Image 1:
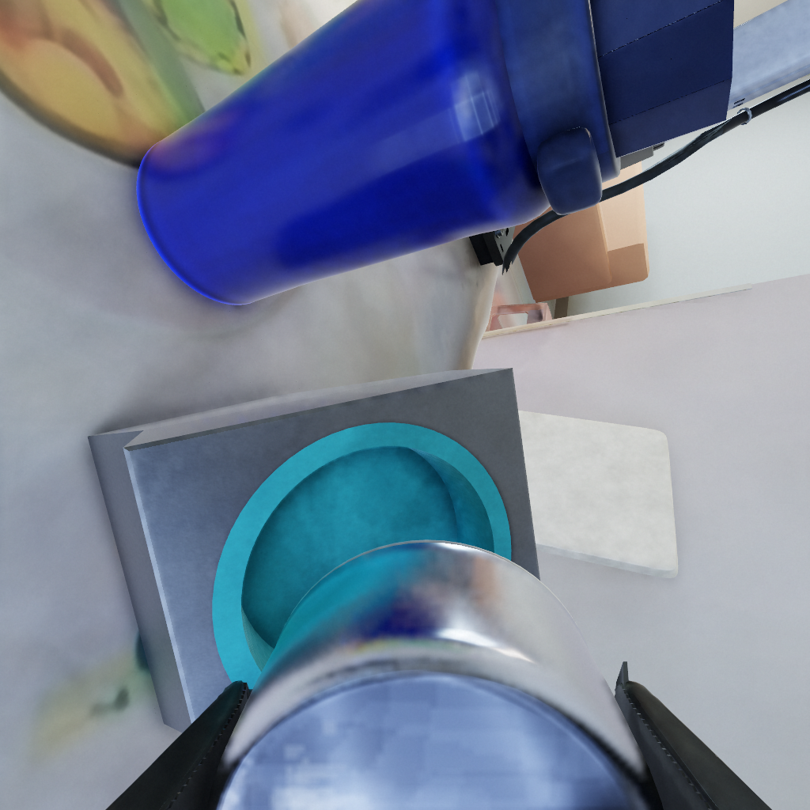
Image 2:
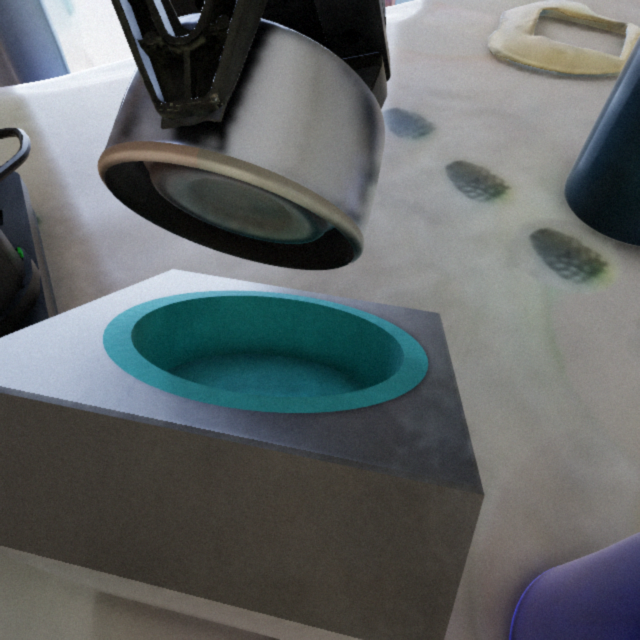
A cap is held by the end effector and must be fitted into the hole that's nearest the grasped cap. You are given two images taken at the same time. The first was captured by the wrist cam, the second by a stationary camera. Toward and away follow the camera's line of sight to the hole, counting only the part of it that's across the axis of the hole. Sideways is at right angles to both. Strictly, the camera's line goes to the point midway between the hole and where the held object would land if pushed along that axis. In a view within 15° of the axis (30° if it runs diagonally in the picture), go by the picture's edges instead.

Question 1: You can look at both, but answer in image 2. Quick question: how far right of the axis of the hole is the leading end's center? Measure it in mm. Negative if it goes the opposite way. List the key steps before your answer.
Leading end at (234, 227), hole at (272, 333)
Gap along the axis ≈ 27.3 mm
Pushed straight in, it lands at (227, 322)
Its miss has a component of 45.5 px left
Scale that way ≈ 3.57 px/mm
Offset = 45.5 / 3.57 = 12.7 mm
=> -12.7

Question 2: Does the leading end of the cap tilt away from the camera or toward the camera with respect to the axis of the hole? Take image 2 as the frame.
Toward

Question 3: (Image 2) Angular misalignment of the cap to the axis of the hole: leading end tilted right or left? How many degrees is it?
11° left

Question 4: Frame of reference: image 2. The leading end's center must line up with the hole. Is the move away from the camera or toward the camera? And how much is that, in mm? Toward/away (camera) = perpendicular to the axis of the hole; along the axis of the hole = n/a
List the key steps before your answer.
Image 2: leading end at (234, 227), hole at (272, 333)
Image 1: leading end at (430, 692), hole at (383, 579)
Let g be the gap along the axis, d the offset away from image 2's camera, and s the offset to the right in image 2
s ≈ -12.8 mm
In image 2 it looks 27.5 mm out along the axis: 0.94 g + 0.35 d + 0.02 s = 27.5
In image 1 it looks -8.7 mm across the axis (right is positive): -0.98 d + 0.21 s = -8.7
Solving: g = 27.2 mm, d = 6.1 mm
=> 6.1 mm toward

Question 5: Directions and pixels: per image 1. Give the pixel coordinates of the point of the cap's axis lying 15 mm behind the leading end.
(430, 750)

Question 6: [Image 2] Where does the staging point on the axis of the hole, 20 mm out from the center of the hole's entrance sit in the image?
(279, 263)

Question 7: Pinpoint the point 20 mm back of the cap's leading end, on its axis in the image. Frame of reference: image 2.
(253, 159)

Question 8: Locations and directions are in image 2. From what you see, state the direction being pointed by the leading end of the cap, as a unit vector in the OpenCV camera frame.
[-0.25, 0.96, -0.14]

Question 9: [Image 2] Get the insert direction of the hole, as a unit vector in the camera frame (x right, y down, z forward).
[-0.12, 0.94, 0.31]

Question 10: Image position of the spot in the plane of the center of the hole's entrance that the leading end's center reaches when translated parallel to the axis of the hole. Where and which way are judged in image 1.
(384, 629)
